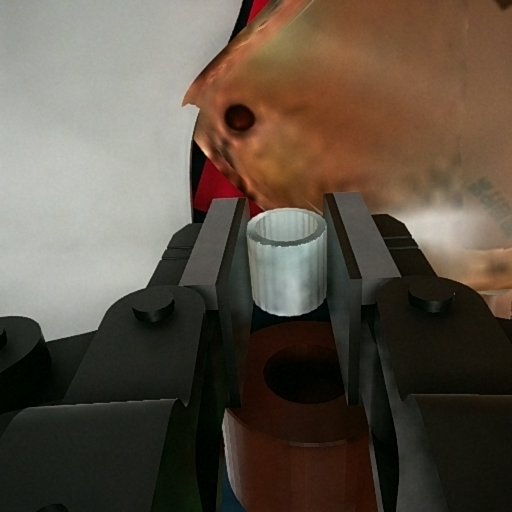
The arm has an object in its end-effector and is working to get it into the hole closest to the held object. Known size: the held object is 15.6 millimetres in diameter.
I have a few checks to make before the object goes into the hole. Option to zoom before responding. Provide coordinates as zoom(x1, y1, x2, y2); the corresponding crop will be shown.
zoom(180, 180, 470, 470)
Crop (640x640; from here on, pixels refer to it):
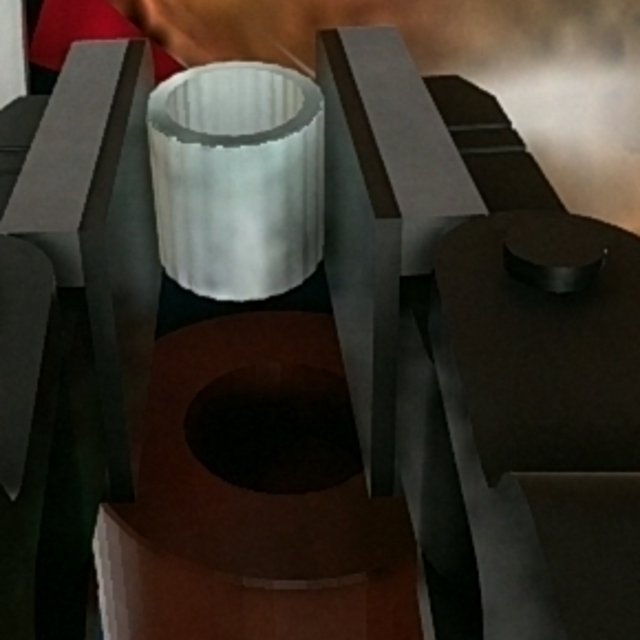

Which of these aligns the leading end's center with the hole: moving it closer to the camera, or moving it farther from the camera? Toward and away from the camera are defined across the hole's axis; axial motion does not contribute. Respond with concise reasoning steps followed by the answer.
Leading end at [240, 252], hole at [282, 423]
Gap along the axis ≈ 19.1 mm
Pushed straight in, it lands at [245, 411]
Its miss has a component of 11.9 px farther from the camera
Scale that way ≈ 6.45 px/mm
Offset = 11.9 / 6.45 = 1.8 mm
Answer: Closer

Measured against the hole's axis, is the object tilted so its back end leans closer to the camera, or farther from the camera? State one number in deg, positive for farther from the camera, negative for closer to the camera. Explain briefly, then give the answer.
If it were straight, the object would be seen about 59° from end-on
It's seen about 53° from end-on
Its back end leans 59 - 53 = 6° closer to the camera, so its leading end points farther from the camera
Answer: -6

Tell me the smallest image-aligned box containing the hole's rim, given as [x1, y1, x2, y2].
[183, 362, 383, 495]

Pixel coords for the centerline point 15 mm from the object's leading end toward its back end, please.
[234, 115]

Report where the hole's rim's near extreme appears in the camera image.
[285, 495]

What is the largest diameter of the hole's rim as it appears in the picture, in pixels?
200 px

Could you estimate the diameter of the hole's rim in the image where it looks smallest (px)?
132 px

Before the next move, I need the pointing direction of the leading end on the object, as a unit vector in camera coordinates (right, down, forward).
[0.07, 0.84, 0.53]

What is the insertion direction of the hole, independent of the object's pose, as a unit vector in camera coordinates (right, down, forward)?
[0.06, 0.89, 0.45]
